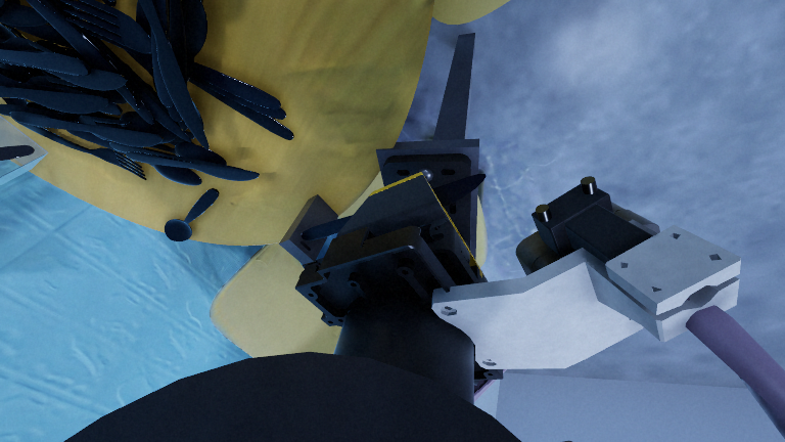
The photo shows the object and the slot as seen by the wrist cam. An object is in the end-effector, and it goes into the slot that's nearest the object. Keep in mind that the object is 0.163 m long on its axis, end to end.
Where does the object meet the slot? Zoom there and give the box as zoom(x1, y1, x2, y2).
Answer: zoom(240, 170, 350, 280)
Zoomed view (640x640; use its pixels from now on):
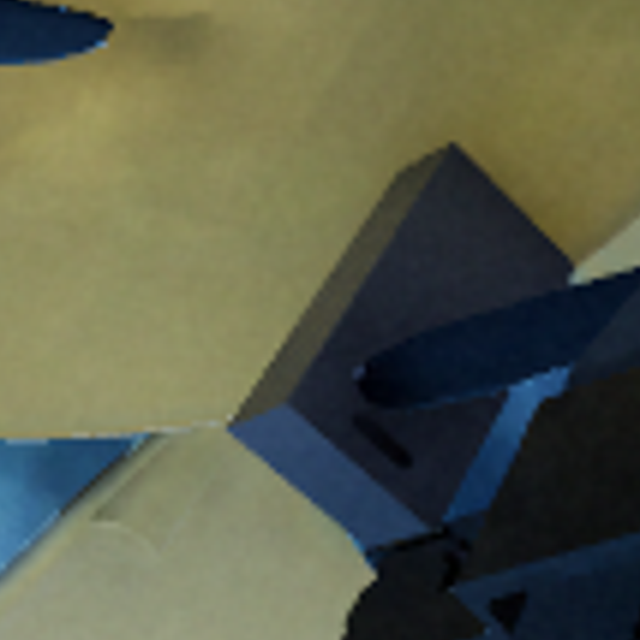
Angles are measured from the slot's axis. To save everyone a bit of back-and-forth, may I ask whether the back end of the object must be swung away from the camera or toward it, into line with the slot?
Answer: Toward
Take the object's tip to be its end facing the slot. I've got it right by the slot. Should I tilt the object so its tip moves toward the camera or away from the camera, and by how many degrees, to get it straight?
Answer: Tip away from the camera, 2°
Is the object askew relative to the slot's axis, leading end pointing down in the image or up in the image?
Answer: up
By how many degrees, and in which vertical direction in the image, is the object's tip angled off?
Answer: 4° up
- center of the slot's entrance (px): (382, 440)
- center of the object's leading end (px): (367, 391)
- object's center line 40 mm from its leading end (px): (567, 332)
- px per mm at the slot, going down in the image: 6.7
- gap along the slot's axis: 0.4 mm
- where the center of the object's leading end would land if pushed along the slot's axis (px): (365, 392)
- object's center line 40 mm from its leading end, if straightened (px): (551, 314)
